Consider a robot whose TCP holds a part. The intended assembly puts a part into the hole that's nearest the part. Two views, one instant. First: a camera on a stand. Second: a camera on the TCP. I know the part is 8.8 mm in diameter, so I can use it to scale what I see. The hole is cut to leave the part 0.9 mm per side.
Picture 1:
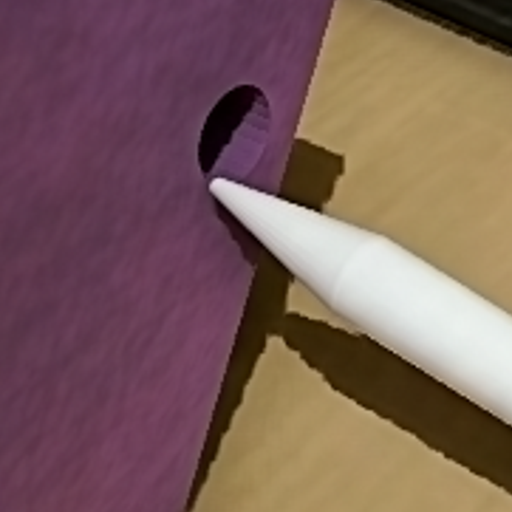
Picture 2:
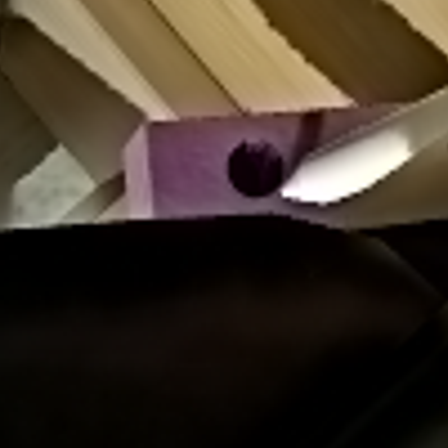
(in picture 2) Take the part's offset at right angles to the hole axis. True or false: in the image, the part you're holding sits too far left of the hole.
False
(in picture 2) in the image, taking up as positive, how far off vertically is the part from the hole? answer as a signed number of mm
-4.3 mm
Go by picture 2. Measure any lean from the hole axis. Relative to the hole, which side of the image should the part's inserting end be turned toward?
Right
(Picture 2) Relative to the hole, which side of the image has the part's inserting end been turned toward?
Left
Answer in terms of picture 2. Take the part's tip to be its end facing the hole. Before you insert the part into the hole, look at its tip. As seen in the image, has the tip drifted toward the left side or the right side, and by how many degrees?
The left side, 9 degrees
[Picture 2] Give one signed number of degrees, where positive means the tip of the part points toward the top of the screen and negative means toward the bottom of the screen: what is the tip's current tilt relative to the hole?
-4
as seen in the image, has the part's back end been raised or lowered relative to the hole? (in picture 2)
it's been raised.
